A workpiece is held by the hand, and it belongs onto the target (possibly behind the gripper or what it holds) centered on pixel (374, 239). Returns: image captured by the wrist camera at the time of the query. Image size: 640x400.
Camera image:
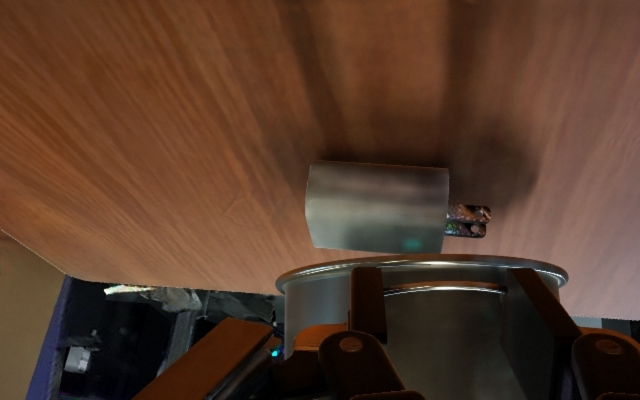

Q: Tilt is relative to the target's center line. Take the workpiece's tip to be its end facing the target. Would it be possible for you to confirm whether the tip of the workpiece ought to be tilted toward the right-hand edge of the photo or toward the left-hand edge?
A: It ought to be tilted toward the right-hand edge.
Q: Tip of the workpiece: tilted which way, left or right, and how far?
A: 7° to the left
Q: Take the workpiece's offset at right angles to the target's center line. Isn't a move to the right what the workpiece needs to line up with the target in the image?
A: No
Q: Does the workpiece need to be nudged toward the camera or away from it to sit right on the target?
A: Away from it
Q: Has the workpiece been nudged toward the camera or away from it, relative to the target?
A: Toward it
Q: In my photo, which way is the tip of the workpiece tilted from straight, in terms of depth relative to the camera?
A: Toward the camera
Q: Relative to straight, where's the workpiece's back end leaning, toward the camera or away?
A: It's leaning away from the camera.
